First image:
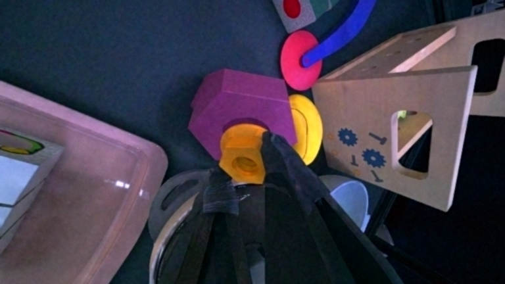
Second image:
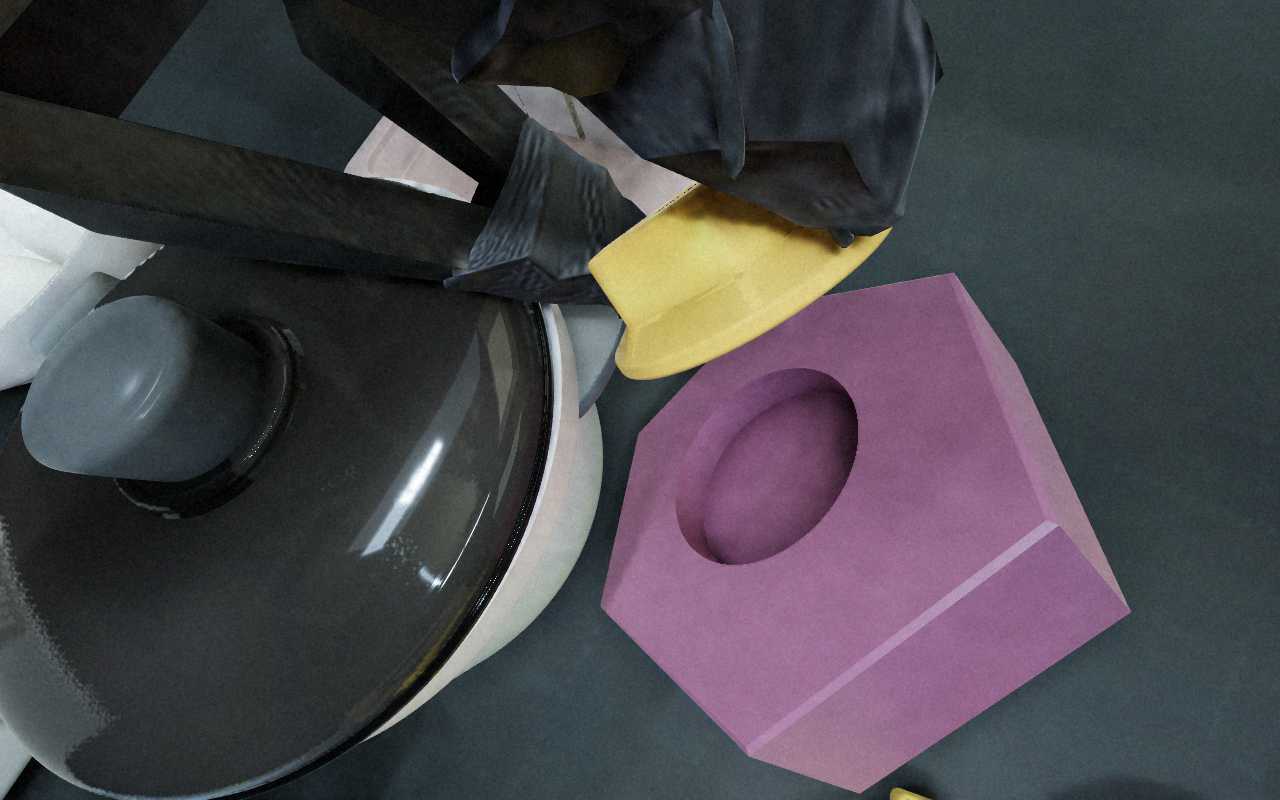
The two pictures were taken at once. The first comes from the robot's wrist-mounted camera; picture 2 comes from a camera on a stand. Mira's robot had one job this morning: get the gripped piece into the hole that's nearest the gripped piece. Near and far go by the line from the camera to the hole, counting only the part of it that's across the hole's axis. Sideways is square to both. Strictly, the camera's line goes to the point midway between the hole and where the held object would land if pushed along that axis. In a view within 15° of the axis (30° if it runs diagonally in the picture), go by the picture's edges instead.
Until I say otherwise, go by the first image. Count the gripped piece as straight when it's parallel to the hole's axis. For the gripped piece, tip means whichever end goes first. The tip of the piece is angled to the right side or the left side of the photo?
It is angled to the right side.

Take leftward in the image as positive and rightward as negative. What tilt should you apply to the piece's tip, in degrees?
15.1°

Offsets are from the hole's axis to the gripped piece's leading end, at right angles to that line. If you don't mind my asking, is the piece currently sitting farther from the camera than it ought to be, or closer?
closer

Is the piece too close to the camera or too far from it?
Too close

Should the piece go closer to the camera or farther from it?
Farther

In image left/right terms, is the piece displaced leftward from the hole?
No

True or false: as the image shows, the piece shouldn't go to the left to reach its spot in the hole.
False

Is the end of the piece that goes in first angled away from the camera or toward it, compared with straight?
away

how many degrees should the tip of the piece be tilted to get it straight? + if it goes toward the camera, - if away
+10.3°

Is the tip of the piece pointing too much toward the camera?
No
